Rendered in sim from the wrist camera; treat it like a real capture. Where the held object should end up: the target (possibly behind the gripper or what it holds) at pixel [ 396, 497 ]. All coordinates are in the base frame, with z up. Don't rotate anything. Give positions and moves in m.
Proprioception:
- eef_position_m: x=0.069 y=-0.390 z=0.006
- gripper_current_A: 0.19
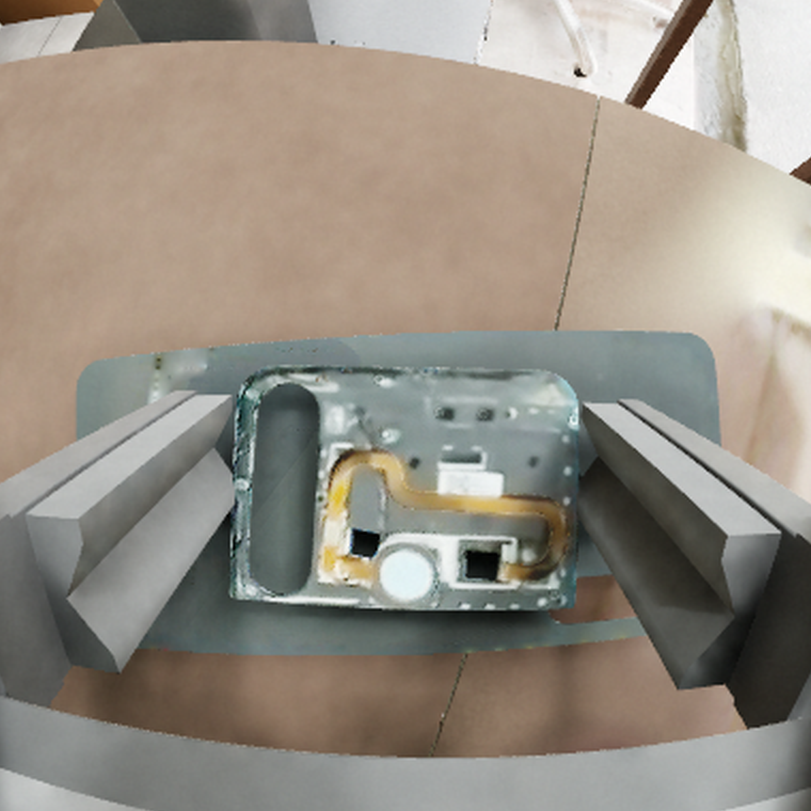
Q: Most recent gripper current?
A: 0.19 A
